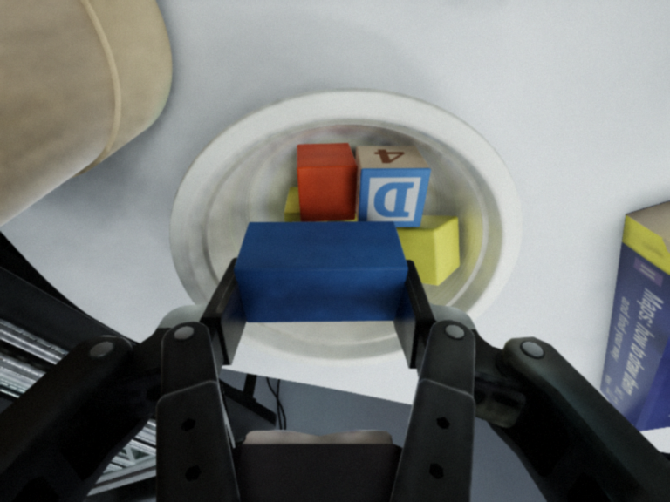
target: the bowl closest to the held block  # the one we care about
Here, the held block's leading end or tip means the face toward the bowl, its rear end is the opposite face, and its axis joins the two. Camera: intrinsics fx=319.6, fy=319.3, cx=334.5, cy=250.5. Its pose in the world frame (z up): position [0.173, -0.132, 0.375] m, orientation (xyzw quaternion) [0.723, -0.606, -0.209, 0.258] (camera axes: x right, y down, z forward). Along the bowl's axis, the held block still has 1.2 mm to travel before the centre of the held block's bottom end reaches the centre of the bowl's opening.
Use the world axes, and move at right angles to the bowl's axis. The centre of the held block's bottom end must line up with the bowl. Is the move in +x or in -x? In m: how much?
-x, 0.0144 m

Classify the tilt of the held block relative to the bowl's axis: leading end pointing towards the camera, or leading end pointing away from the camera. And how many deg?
towards, 0.4°

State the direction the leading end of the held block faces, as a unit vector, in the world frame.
[0.00, 0.02, -1.00]

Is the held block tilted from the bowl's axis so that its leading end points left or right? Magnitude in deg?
left, 0.9°

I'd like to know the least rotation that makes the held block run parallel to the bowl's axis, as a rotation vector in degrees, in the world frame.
[-1, 0, 0]

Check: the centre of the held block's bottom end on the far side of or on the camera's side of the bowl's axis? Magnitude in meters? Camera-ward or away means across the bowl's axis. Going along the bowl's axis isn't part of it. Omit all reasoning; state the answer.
camera's side, 0.0166 m

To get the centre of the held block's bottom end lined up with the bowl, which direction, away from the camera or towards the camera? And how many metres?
away, 0.0166 m

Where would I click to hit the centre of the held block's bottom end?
(322, 248)

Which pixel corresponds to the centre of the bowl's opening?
(345, 274)

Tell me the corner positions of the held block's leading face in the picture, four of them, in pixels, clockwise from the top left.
(248, 221), (394, 220), (386, 271), (258, 272)

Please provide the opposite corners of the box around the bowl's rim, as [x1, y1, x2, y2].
[190, 118, 503, 359]

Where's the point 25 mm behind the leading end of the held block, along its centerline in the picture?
(322, 290)

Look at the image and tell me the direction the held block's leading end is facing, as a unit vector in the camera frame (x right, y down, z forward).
[-0.03, -0.63, 0.78]

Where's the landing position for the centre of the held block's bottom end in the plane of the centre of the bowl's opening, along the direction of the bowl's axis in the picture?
(322, 246)

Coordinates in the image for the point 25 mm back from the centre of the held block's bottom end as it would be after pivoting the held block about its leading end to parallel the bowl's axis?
(321, 290)

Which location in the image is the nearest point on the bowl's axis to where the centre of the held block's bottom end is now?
(346, 276)

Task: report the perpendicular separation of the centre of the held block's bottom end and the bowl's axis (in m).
0.0195 m
